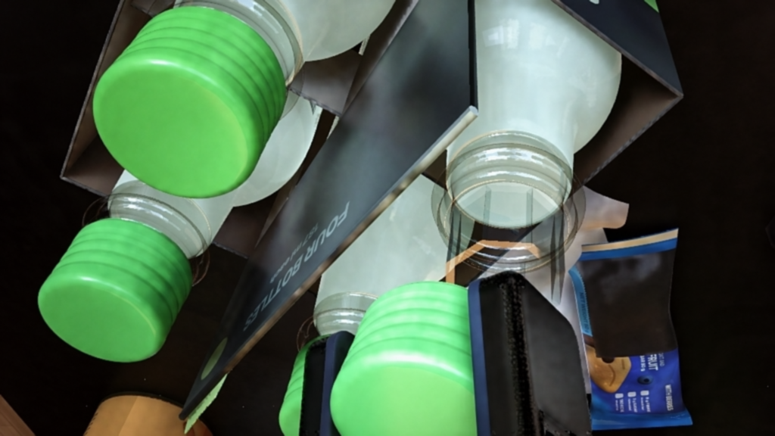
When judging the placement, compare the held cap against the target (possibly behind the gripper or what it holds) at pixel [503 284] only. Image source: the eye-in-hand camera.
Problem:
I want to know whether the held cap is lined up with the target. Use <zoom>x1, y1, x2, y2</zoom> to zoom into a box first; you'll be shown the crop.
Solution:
<zoom>210, 6, 640, 436</zoom>
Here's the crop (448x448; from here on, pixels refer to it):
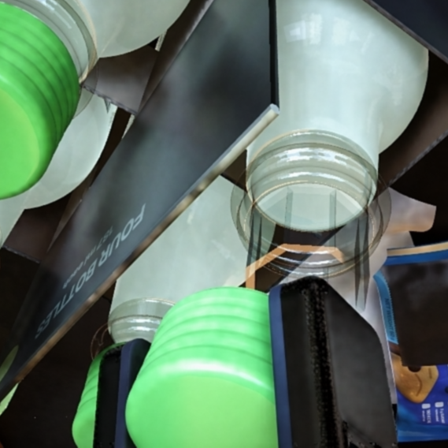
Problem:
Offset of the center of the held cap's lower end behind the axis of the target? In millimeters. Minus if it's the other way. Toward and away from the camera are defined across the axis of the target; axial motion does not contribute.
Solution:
+2
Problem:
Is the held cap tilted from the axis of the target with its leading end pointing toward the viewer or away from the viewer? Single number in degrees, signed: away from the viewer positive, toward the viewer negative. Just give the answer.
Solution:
+10
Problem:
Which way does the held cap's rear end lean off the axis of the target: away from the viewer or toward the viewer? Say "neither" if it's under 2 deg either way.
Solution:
Toward
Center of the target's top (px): (305, 289)
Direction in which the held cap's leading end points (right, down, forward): [0.25, -0.50, 0.83]
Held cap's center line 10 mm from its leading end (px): (226, 400)
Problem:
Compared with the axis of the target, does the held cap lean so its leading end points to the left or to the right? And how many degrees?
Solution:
Right, 6 deg
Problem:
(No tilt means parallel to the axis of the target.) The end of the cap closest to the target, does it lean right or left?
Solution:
It leans right.
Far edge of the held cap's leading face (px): (235, 415)
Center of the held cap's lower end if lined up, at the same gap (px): (302, 352)
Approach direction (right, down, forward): [0.16, -0.65, 0.74]
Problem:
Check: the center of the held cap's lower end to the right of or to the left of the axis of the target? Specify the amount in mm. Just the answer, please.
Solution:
Left, 9 mm
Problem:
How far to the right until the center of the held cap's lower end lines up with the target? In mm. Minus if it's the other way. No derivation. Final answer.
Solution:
+9
